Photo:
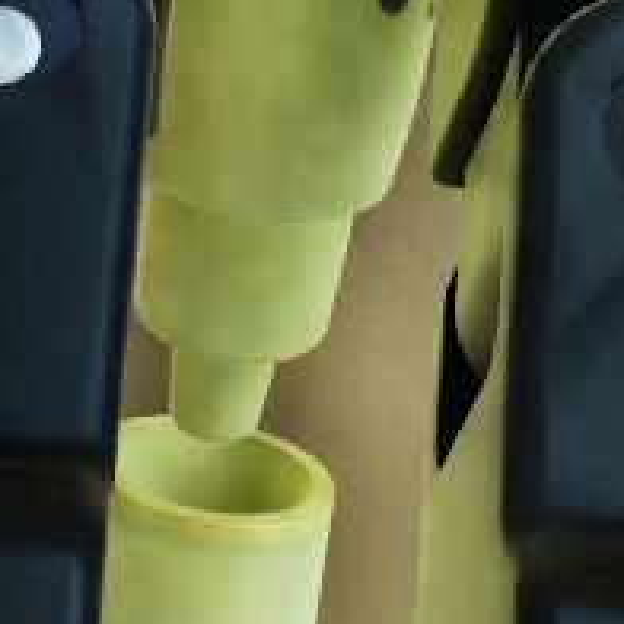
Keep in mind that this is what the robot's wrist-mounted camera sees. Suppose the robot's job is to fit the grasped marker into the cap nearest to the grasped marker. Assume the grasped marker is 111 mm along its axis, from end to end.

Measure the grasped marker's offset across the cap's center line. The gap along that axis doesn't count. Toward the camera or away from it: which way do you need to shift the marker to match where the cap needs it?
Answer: Away
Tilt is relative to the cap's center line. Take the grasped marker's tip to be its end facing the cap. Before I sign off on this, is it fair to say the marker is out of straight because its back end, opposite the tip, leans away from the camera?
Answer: No
